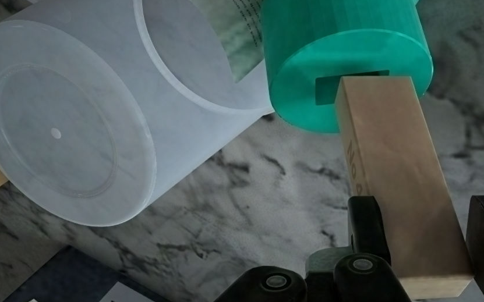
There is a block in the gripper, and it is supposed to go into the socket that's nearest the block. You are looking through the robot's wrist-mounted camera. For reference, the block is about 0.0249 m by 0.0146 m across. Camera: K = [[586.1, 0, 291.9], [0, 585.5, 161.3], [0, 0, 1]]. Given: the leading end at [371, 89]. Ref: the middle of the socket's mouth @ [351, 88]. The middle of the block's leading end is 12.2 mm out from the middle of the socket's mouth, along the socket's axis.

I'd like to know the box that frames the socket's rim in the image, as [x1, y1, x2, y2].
[315, 69, 389, 105]

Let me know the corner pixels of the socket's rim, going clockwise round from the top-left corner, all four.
[315, 77], [389, 69], [384, 97], [315, 105]

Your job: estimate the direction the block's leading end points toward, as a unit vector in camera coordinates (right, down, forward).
[-0.12, -0.80, 0.59]

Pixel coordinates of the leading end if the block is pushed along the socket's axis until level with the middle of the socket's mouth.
[365, 63]

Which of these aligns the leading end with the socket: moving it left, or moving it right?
left

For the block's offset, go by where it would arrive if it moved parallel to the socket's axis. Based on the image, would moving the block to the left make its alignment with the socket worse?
No

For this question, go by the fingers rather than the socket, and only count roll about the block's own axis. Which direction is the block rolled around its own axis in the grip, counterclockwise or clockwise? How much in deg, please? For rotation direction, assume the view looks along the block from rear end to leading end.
clockwise, 7°

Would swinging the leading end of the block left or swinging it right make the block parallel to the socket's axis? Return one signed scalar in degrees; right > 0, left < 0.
1

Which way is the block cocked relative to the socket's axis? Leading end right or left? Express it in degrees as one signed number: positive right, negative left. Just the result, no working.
-1

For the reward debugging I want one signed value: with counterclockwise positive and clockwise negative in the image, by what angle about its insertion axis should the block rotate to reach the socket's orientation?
9°

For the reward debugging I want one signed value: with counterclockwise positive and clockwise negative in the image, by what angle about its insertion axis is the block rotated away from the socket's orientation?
-9°

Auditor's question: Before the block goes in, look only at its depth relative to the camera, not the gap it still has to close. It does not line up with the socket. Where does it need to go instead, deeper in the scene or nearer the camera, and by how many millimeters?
Deeper in the scene, 12.9 mm

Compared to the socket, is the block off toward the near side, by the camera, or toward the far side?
Toward the near side, 12.9 mm.

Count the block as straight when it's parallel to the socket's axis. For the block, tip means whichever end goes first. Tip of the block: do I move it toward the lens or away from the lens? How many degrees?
Toward the lens, 5°

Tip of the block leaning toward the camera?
No

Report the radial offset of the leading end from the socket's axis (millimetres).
14.7 mm
